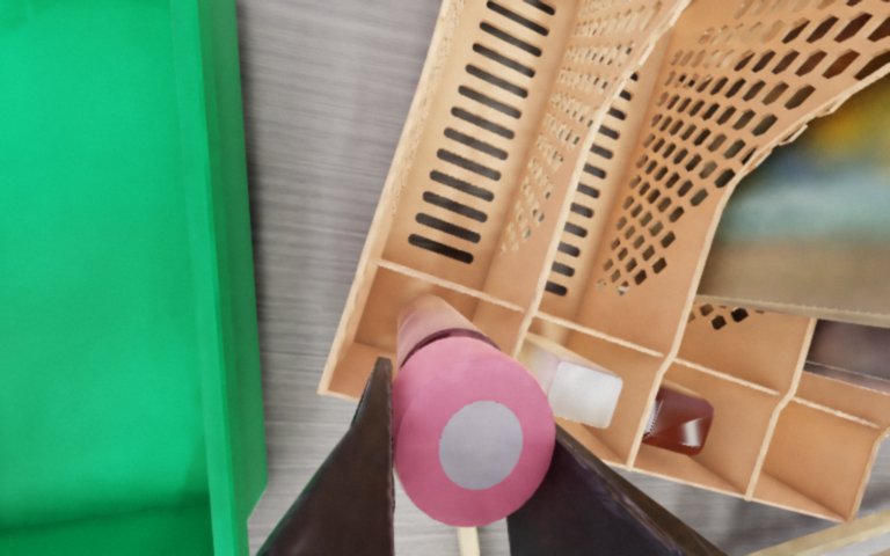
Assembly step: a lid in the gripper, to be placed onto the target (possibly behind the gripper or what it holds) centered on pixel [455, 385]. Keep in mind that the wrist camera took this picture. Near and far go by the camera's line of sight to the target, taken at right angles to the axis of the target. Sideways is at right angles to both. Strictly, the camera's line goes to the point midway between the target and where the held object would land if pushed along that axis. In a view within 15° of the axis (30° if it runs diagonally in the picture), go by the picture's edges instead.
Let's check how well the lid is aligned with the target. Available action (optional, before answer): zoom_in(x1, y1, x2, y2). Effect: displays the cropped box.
zoom_in(330, 280, 540, 490)
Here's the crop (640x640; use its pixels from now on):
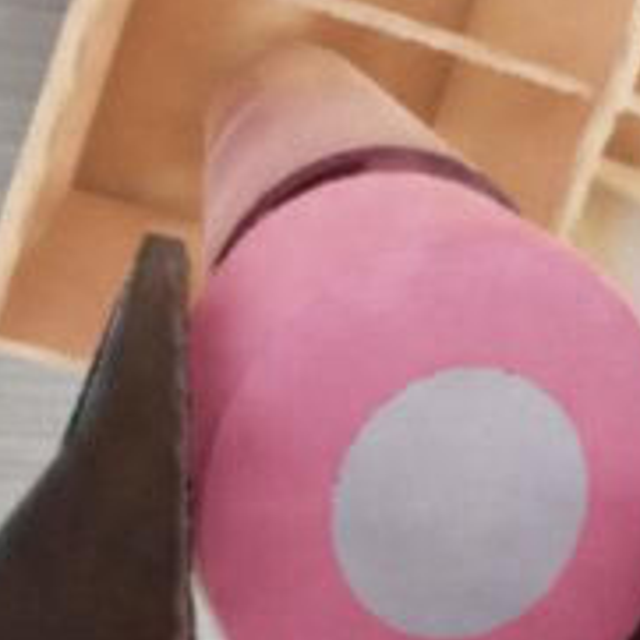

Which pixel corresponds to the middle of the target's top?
(381, 321)

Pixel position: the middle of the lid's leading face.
(385, 378)

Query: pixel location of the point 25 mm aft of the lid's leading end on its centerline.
(463, 502)

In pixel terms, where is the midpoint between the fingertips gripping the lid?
(408, 289)

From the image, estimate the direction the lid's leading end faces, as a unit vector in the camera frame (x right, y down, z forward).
[-0.22, 0.00, 0.98]

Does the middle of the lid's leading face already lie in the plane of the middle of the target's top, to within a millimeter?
No

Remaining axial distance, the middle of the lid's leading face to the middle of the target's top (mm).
8 mm

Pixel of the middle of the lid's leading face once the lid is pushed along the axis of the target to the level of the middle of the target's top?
(372, 346)

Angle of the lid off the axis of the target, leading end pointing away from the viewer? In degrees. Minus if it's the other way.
1

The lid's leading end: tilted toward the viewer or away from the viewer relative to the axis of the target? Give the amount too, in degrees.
Away, 1°

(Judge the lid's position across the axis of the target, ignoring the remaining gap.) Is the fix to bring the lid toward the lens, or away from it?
Toward the lens, 2 mm.

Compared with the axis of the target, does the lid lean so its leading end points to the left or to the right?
Left
